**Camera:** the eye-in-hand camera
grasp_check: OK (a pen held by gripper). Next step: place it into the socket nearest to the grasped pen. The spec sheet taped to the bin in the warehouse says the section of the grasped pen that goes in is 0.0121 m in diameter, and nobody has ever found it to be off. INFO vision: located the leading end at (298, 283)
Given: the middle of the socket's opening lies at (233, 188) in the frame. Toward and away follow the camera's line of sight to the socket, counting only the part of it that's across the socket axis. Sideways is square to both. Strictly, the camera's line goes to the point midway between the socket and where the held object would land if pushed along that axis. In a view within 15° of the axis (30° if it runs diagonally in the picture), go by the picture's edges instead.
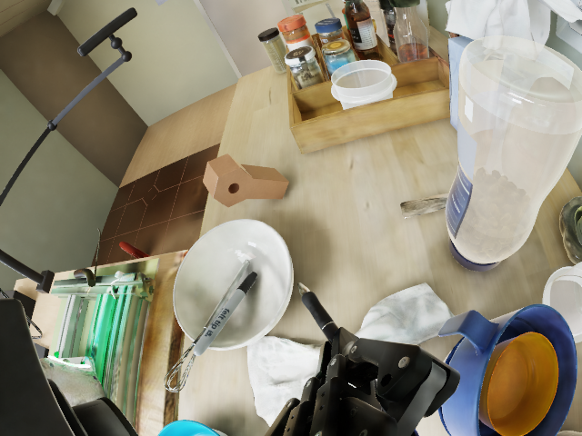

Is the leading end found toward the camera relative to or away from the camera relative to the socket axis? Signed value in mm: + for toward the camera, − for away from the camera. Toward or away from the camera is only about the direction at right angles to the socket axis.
-2.1

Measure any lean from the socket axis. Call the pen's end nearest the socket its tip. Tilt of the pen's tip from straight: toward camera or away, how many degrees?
Away, 5°

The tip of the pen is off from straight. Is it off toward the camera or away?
away

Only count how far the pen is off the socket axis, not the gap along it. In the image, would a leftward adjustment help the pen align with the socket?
No

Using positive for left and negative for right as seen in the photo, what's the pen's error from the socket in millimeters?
+6.9 mm

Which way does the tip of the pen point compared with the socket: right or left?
Right

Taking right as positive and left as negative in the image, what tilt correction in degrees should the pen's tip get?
-4°
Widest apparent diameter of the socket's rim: 12 px
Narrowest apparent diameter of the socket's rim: 9 px
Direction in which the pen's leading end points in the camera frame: [-0.45, -0.56, 0.70]
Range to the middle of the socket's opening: 32.5 cm
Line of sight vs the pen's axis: 58°
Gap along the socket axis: 146.7 mm
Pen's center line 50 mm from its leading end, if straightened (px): (335, 328)
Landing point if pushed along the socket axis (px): (230, 193)
